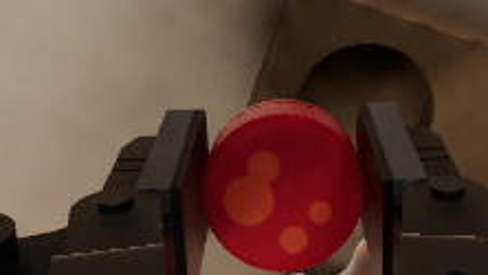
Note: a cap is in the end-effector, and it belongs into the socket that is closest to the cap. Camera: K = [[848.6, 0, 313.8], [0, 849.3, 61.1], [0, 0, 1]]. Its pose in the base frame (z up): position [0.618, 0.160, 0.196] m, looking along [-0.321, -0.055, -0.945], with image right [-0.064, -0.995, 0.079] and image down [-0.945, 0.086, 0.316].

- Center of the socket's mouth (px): (364, 111)
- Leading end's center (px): (282, 174)
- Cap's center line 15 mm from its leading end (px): (284, 194)
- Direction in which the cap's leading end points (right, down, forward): [-0.05, -0.11, 0.99]
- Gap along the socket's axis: 30.2 mm
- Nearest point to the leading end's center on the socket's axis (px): (385, 169)
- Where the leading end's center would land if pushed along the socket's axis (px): (277, 115)
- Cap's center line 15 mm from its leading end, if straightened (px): (286, 211)

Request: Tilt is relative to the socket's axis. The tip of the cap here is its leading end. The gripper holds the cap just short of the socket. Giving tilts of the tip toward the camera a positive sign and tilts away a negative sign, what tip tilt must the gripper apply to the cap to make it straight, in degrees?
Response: +12°

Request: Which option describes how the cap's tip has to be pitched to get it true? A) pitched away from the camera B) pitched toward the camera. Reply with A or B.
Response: B

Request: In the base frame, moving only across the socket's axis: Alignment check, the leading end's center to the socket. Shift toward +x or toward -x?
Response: -x

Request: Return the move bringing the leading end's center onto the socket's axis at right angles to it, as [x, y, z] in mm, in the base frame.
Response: [-1.0, -20.0, 0.0]

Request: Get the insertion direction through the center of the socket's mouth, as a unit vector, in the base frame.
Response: [0.00, 0.00, -1.00]

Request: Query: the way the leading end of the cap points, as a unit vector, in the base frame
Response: [-0.22, -0.01, -0.98]
